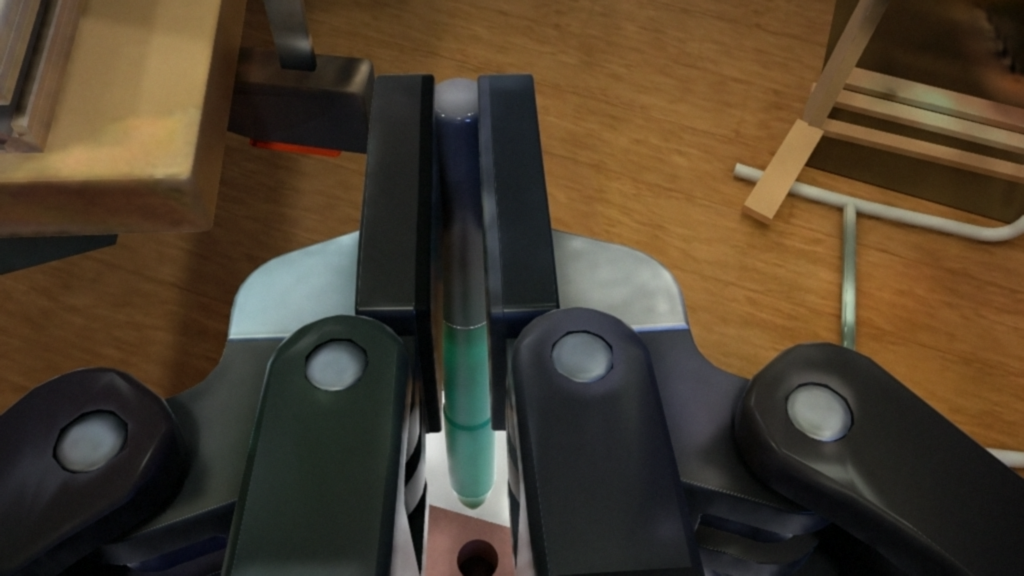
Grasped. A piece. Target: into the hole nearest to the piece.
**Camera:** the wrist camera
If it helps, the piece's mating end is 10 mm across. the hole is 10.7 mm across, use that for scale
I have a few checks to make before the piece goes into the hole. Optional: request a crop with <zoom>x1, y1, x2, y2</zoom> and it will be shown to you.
<zoom>360, 366, 570, 576</zoom>
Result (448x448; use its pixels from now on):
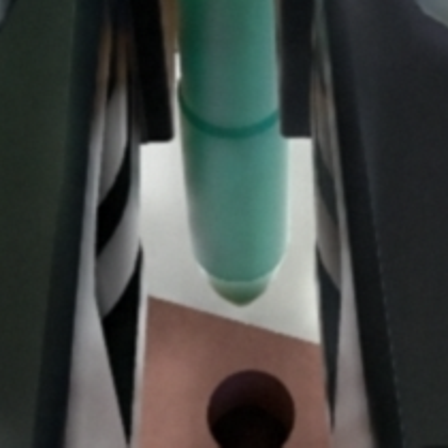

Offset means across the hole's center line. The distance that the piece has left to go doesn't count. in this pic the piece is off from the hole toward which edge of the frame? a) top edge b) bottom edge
a

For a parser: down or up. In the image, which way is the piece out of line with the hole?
up

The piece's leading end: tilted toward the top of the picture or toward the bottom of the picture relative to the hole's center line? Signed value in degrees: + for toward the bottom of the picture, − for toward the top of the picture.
7

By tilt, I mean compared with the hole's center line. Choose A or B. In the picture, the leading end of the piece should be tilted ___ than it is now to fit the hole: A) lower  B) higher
B

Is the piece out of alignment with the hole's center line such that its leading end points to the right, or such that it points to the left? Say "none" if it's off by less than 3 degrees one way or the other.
none

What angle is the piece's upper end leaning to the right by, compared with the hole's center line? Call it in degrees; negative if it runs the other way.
-2
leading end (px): (241,293)
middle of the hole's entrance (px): (251,414)

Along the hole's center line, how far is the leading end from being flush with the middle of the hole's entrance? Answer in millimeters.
Can't tell exactly when looking along the axis: about 16 to 40 mm. A side view would help.
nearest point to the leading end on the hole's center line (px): (257,328)
